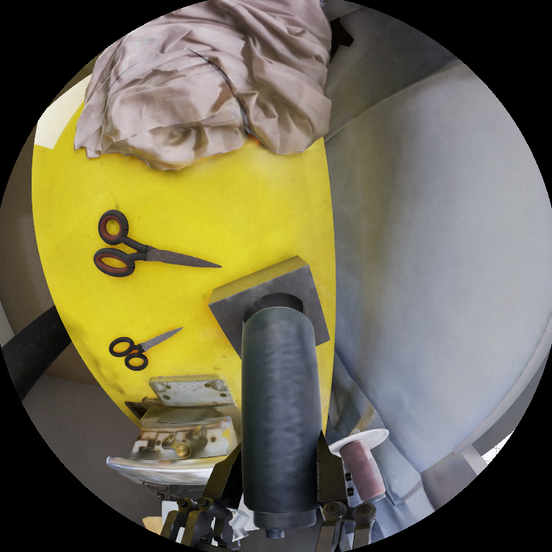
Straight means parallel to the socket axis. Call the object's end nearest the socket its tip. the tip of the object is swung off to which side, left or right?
right

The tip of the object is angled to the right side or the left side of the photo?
It is angled to the right side.

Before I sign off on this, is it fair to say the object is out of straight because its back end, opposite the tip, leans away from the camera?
Yes
